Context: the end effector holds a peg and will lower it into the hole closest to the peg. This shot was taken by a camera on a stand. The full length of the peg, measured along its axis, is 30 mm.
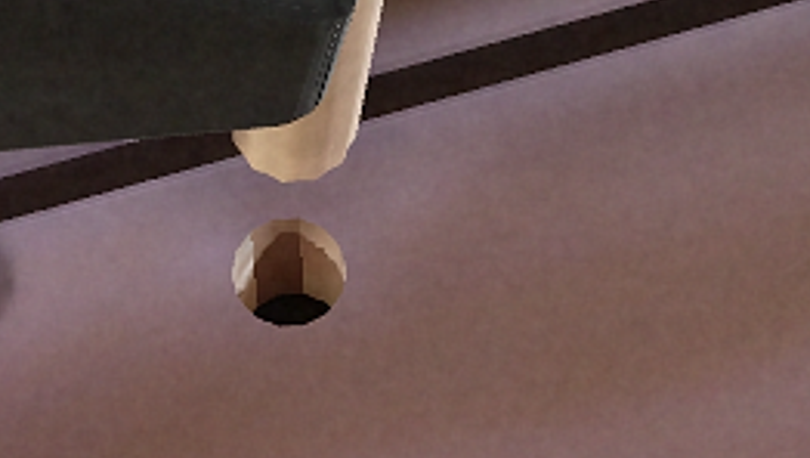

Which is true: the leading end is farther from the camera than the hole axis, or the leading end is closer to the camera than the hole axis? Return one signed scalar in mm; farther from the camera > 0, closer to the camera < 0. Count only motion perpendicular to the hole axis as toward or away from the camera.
0.0
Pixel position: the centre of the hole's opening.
(289, 272)
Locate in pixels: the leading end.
(292, 127)
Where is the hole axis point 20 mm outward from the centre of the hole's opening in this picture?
(280, 141)
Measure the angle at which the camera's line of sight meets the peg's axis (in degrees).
19°
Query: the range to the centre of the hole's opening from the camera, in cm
32.2 cm
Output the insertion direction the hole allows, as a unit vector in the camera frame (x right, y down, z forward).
[-0.01, 0.22, 0.97]
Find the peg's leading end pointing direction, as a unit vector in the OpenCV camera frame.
[-0.08, 0.23, 0.97]
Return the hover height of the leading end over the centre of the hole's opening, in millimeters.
21.9 mm
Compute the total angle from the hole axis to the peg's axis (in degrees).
4°
